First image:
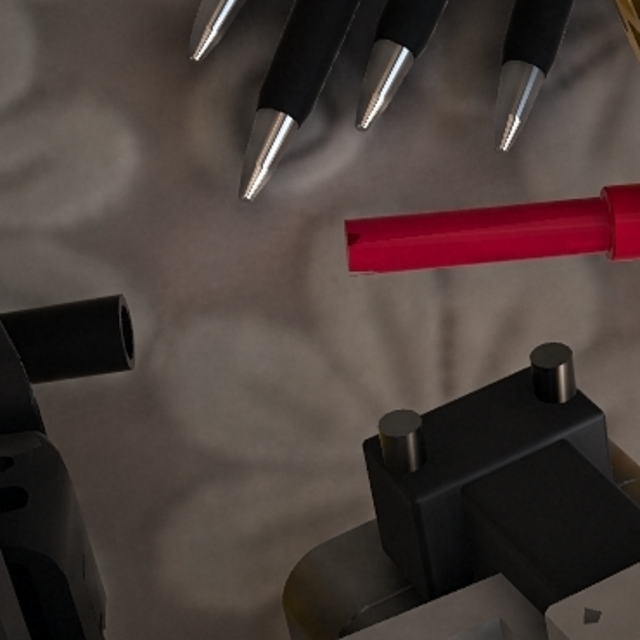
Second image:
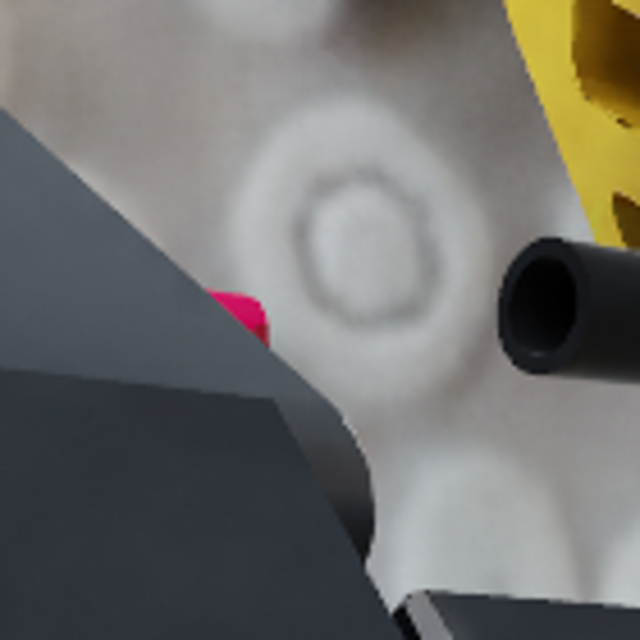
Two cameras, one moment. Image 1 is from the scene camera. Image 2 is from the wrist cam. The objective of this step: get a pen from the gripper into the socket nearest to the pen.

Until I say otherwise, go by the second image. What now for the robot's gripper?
Tilt the pen's back end 6 degrees to the near side, pivoting on its leading end. Shift the pen 5.9 mm toward the top of the picture and 3.3 mm to the far side. Then push it straight in.
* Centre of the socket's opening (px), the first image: x=127, y=332
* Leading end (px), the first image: x=346, y=247
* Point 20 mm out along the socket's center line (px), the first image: x=276, y=309
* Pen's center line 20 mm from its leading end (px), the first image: x=496, y=234
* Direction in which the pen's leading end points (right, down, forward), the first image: [-0.99, 0.09, -0.08]
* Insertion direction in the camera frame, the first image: [-0.99, 0.15, 0.00]
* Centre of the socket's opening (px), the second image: x=542, y=305
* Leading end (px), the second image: x=240, y=351
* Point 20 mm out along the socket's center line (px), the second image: x=338, y=277
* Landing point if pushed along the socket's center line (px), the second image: x=564, y=388
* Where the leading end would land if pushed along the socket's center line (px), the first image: x=120, y=282
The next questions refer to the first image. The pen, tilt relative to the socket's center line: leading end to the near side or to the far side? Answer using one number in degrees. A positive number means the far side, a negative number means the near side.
-5
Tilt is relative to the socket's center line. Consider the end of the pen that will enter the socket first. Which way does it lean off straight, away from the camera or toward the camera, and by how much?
Toward the camera, 5°
